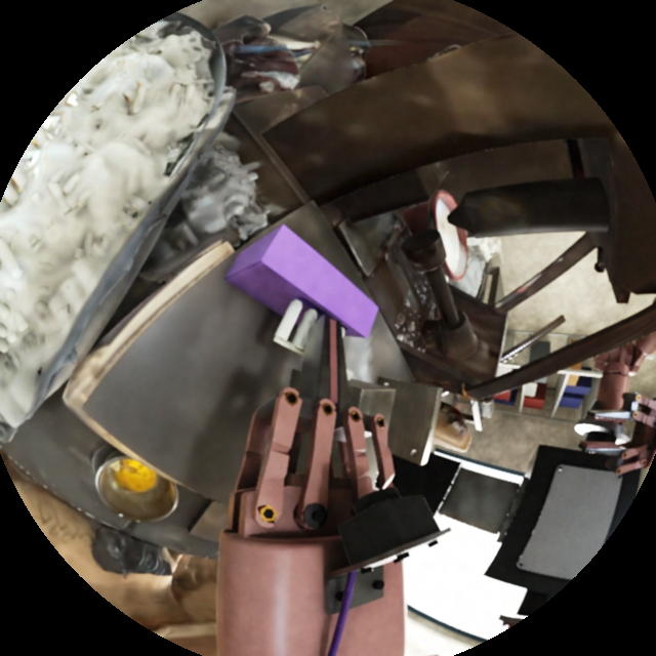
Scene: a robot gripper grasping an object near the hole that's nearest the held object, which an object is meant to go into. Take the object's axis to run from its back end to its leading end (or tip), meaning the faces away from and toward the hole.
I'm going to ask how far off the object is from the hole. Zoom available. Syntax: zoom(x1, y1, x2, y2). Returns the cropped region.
zoom(270, 270, 380, 380)
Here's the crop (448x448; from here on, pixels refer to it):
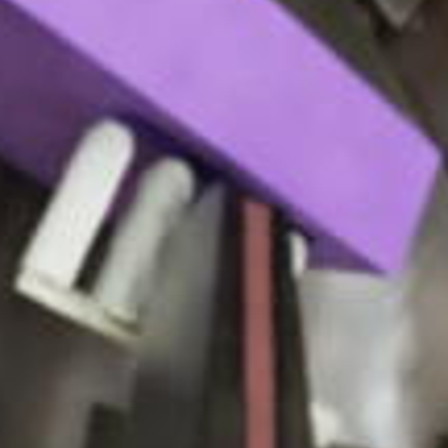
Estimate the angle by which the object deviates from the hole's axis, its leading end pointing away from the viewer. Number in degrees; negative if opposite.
0
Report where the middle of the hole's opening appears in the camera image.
x=219, y=181
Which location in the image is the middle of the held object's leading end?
x=205, y=184
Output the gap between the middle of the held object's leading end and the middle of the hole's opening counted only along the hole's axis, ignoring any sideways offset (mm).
1 mm
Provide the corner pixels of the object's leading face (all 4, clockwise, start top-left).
x=89, y=121, x=105, y=115, x=314, y=244, x=292, y=245
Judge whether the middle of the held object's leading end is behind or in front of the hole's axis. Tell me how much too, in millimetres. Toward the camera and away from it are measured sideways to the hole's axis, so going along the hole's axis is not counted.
Can't tell exactly from this view: somewhere between 2 mm in front and 9 mm behind. I'd look again from closer, or from another side.
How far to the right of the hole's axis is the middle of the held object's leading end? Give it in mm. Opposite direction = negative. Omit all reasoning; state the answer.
-2
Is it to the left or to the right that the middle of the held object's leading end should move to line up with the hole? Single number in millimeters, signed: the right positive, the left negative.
+2
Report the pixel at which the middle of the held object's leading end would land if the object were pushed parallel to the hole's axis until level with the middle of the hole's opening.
x=206, y=181
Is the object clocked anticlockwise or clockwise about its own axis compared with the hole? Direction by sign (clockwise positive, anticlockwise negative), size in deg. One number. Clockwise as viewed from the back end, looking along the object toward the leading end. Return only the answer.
-11
